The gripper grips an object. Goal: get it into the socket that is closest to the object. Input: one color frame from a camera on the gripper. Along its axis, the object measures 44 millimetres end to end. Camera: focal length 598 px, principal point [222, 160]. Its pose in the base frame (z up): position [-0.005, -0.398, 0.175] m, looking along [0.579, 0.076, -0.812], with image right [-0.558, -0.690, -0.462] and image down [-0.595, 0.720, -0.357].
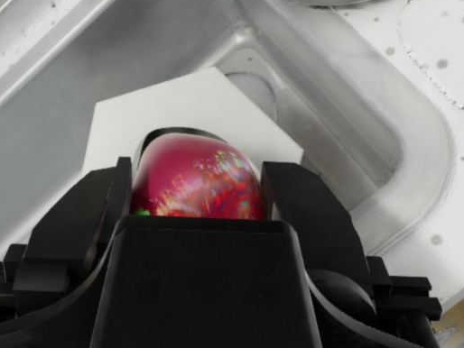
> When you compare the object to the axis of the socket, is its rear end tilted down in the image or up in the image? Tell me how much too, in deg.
Up, 1 deg
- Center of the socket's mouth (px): [187, 186]
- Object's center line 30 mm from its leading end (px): [196, 215]
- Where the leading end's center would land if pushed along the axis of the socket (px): [197, 183]
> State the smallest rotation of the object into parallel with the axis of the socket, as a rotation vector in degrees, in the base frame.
[-1, -1, -1]
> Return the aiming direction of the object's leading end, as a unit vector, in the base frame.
[0.66, 0.02, -0.75]
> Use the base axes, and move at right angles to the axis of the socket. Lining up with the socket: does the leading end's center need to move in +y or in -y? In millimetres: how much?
+y, 3.2 mm
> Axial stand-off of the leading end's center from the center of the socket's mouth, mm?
Unclear from nearly end-on: probably 13 to 35 mm. A side view would settle it.
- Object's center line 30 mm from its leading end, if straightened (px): [195, 218]
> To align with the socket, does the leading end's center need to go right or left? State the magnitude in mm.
Left, 3.4 mm
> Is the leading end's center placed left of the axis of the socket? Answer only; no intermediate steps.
No
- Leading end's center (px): [196, 195]
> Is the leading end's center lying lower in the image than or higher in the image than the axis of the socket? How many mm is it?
Higher, 1.1 mm
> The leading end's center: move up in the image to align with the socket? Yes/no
No
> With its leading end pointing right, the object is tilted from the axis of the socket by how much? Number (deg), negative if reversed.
-1
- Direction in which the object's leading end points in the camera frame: [-0.04, -0.11, 0.99]
